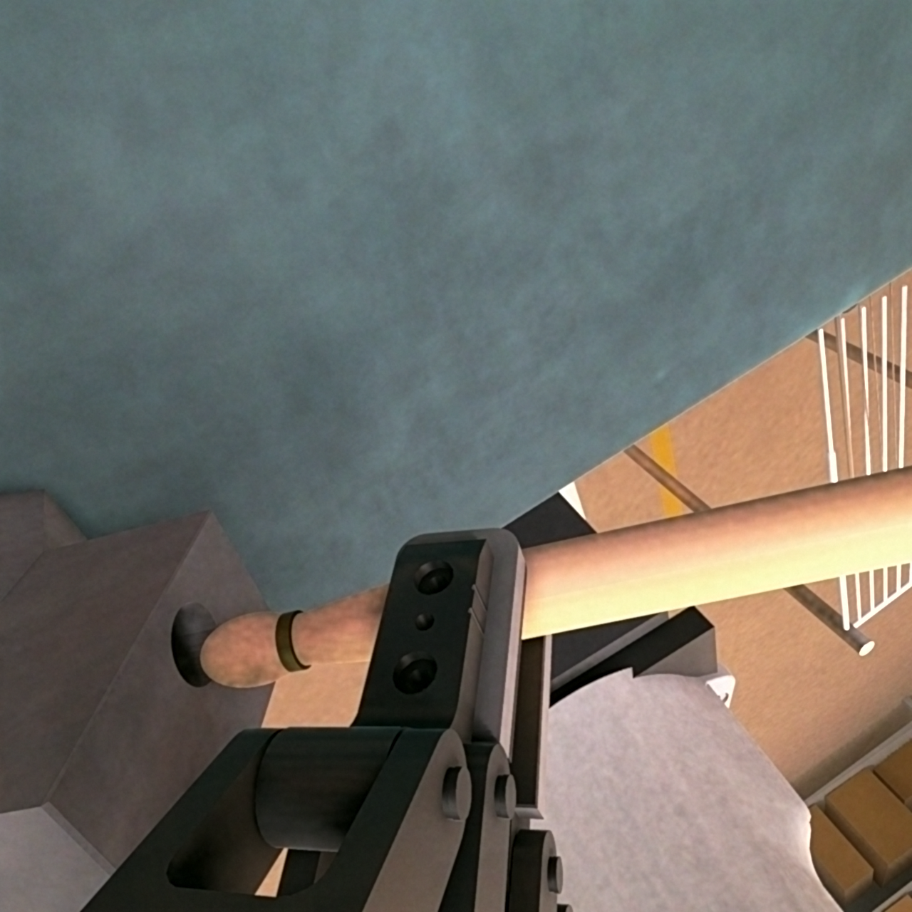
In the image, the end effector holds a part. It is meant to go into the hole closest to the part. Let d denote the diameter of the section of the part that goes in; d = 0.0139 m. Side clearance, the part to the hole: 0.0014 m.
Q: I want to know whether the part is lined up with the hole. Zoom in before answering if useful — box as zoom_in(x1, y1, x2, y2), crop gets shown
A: zoom_in(130, 530, 430, 830)
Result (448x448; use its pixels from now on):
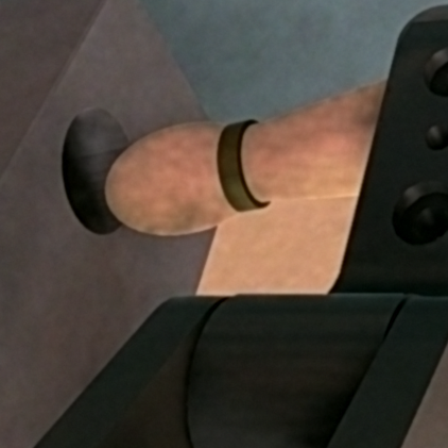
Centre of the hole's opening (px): (100, 169)
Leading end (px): (112, 193)
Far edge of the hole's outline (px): (134, 163)
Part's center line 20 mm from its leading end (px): (252, 164)
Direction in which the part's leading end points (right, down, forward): [-0.96, 0.23, 0.17]
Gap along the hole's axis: 1 mm
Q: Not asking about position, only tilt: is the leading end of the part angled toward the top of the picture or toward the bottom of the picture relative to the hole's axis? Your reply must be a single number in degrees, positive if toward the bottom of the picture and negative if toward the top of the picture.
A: 0
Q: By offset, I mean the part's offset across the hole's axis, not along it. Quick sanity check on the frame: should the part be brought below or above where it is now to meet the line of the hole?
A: Above
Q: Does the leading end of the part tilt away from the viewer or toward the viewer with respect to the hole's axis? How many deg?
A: Toward, 1 degree
